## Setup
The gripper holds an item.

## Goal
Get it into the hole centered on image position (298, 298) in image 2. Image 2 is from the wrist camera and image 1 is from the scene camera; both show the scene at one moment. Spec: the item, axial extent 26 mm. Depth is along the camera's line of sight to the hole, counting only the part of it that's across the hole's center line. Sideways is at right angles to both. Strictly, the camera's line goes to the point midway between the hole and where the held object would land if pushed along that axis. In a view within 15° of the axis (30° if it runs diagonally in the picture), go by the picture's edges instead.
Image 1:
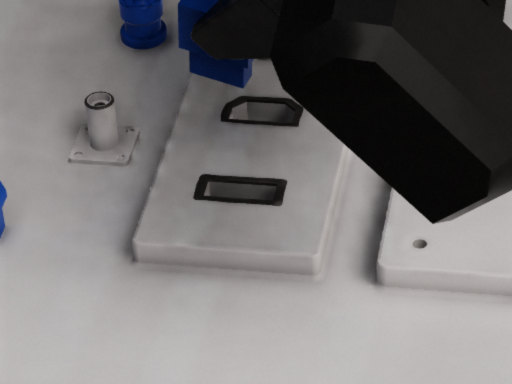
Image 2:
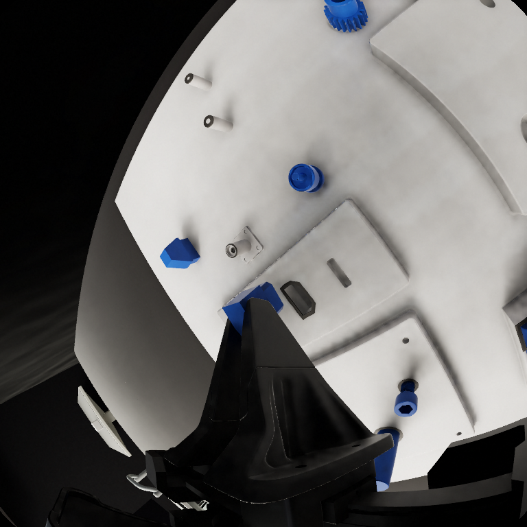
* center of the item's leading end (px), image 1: [222, 71]
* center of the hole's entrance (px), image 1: [262, 111]
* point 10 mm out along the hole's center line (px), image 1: [260, 82]
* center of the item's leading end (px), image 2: [271, 296]
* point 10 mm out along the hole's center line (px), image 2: [291, 306]
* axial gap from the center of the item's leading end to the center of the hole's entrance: 15.0 mm
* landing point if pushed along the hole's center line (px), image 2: [284, 286]
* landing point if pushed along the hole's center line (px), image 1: [225, 114]
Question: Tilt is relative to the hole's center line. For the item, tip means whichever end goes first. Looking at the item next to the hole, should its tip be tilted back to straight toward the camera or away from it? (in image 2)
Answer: Its tip should be tilted back away from the camera.
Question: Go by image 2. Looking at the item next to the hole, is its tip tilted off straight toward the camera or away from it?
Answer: Its tip is tilted off toward the camera.
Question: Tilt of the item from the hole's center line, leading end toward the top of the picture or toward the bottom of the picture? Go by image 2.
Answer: up
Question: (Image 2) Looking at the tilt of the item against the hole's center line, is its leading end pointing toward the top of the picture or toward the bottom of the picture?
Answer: up
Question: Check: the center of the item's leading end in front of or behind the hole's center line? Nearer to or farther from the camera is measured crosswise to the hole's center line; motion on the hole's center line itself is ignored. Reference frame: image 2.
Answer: behind
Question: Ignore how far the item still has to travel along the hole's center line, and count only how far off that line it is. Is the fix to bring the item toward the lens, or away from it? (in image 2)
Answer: Toward the lens, 1.9 mm.
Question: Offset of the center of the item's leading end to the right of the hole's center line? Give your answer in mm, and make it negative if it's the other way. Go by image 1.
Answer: -10.5
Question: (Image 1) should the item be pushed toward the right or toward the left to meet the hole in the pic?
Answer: toward the right
